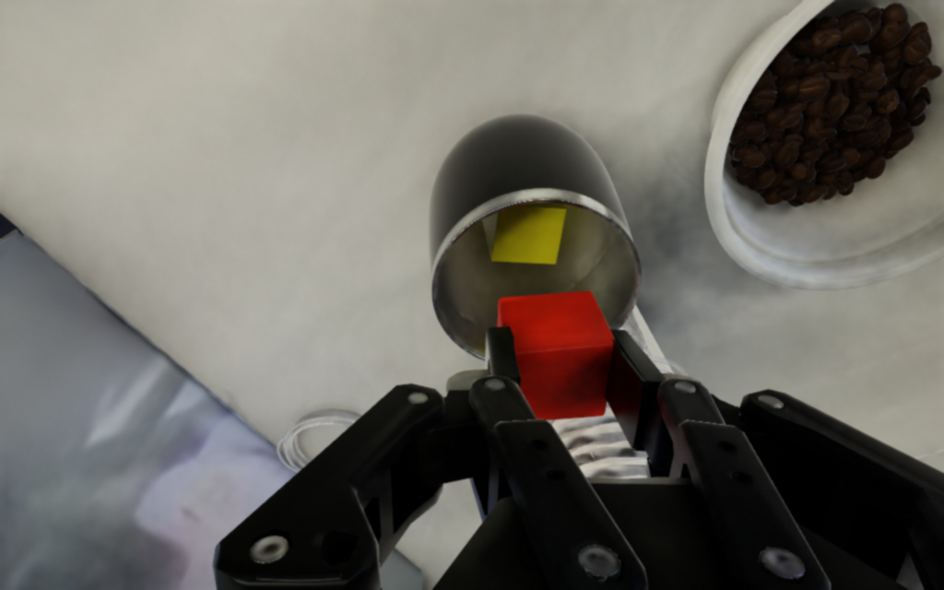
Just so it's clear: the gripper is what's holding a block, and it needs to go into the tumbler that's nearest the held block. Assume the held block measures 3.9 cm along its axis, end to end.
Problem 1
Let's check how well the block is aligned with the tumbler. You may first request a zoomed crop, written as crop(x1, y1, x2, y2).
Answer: crop(340, 140, 730, 530)
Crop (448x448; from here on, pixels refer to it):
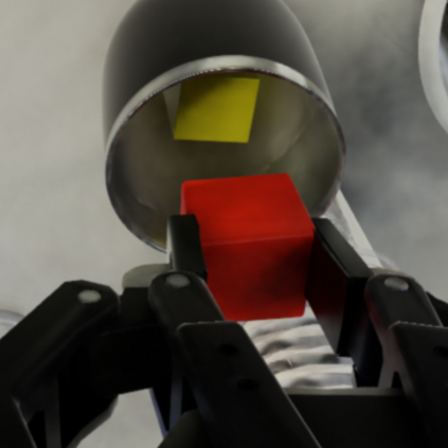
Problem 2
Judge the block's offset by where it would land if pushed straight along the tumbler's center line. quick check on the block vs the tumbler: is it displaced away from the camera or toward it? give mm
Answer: away from the camera, 12 mm
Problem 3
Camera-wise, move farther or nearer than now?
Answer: Nearer
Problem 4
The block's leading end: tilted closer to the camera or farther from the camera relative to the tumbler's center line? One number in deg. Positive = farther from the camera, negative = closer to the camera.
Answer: 3
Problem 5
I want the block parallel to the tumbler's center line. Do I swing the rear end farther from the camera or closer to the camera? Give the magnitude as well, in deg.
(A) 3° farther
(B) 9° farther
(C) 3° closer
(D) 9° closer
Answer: A
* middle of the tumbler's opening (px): x=225, y=176
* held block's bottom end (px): x=231, y=212
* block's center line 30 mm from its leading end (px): x=244, y=271
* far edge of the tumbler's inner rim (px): x=241, y=258
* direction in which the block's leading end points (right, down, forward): [-0.01, -0.53, 0.85]
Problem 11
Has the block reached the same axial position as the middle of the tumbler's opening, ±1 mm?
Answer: no
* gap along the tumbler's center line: 5 mm
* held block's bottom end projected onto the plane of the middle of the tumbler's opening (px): x=229, y=203
